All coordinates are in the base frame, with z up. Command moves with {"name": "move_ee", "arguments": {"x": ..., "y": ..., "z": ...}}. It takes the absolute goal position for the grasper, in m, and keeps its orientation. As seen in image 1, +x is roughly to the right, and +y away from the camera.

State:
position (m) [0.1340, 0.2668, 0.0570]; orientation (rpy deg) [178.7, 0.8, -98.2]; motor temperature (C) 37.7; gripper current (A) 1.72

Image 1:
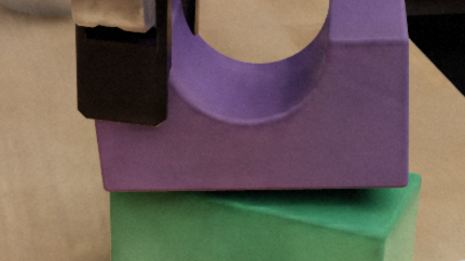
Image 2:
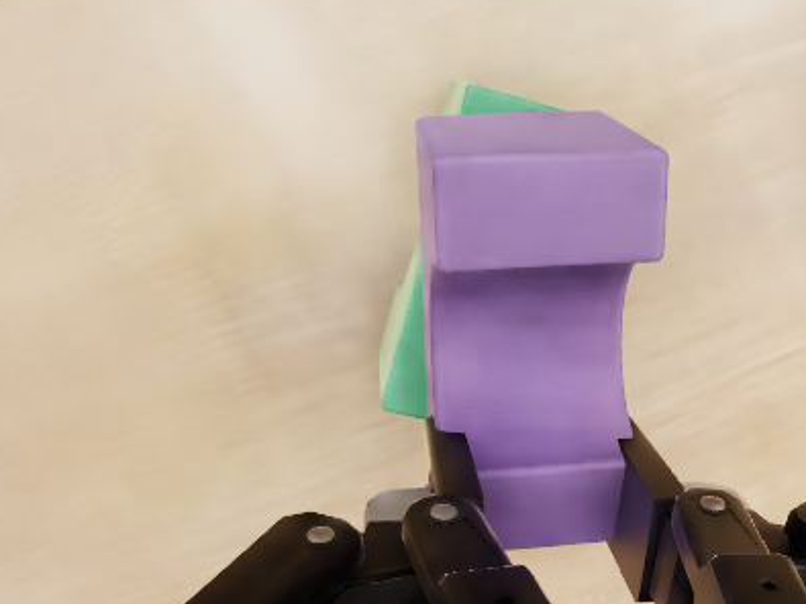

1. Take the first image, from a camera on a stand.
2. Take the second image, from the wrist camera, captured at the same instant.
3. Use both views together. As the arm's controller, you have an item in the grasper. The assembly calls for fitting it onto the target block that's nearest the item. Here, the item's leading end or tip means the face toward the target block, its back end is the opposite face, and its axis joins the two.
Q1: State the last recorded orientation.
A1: [178.7, 0.8, -98.2]

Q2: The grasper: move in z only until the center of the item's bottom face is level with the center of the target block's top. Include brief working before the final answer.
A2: Now at [0.1340, 0.2668, 0.0570]
Move by [0.0000, 0.0000, -0.0049]
x: 0.1340 + 0.0000 = 0.1340
y: 0.2668 + 0.0000 = 0.2668
z: 0.0570 - 0.0049 = 0.0521
Answer: {"name": "move_ee", "arguments": {"x": 0.1340, "y": 0.2668, "z": 0.0521}}
